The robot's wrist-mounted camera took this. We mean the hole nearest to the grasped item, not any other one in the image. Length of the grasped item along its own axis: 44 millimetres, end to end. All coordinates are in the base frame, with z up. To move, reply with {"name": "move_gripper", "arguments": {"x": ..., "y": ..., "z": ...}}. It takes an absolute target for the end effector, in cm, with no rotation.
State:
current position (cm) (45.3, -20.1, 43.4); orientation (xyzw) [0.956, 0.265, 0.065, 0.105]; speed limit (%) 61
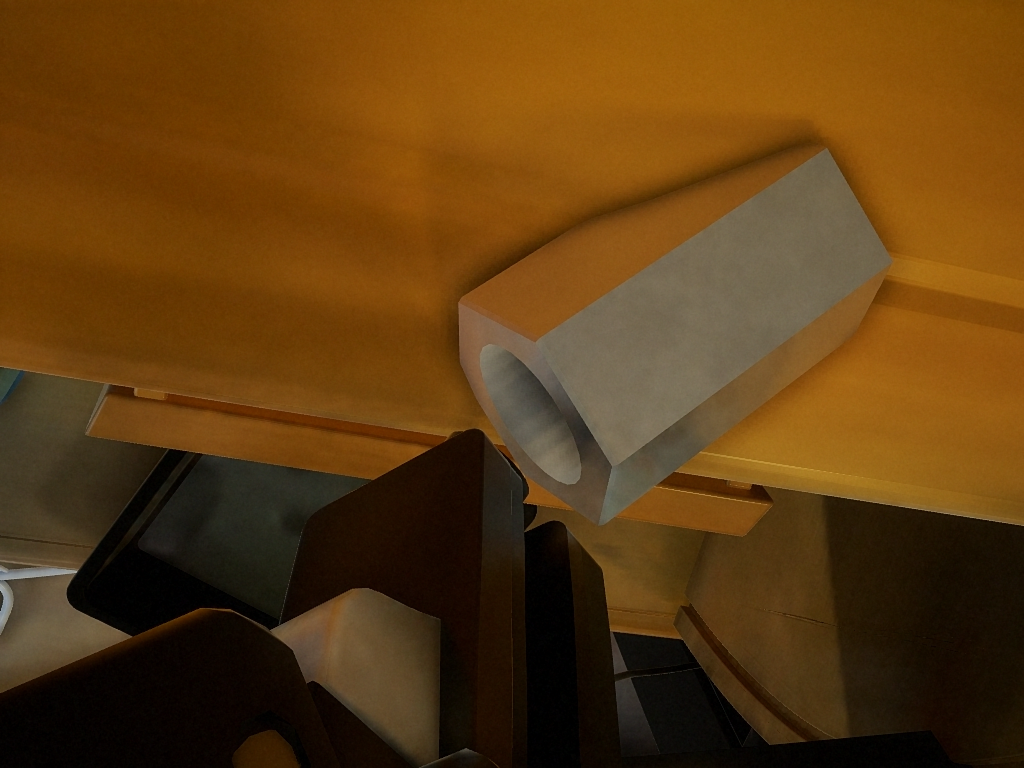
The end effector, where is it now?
(45.3, -20.1, 43.4)

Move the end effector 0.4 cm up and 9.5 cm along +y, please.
{"name": "move_gripper", "arguments": {"x": 45.3, "y": -10.6, "z": 43.8}}
